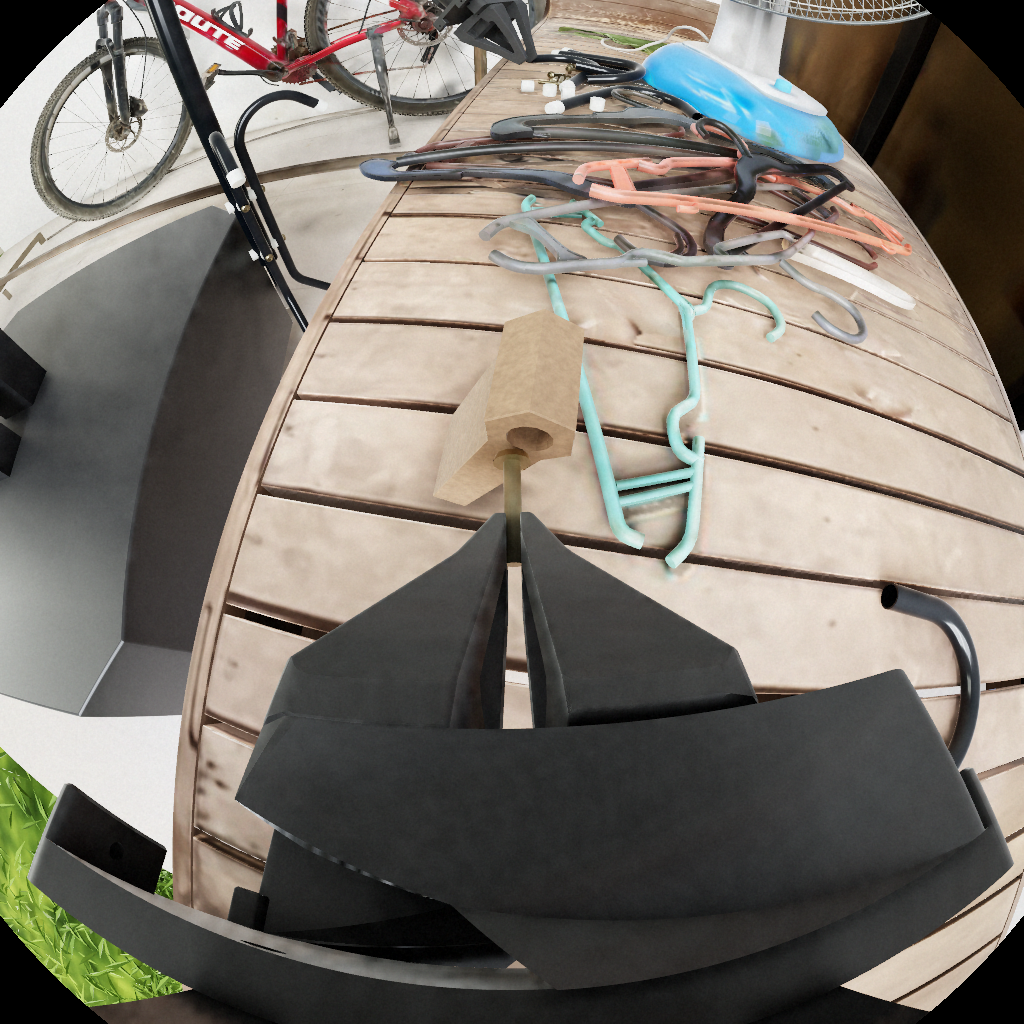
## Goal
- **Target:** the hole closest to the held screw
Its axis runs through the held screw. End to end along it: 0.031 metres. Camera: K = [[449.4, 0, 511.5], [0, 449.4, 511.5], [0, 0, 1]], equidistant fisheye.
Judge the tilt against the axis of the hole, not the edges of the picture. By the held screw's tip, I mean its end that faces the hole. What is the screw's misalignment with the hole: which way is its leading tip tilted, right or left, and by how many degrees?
Left, 9 degrees

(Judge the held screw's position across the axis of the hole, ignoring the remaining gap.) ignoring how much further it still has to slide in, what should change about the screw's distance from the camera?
make it closer

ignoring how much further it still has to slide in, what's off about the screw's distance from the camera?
it's too far

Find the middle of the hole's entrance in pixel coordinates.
(529, 439)

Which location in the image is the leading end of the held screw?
(511, 453)

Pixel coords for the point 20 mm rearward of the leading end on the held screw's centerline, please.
(513, 522)

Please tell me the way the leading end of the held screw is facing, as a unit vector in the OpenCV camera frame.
[-0.02, -0.93, 0.36]

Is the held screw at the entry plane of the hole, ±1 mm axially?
Yes

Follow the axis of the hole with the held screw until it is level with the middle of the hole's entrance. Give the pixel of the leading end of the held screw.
(512, 451)
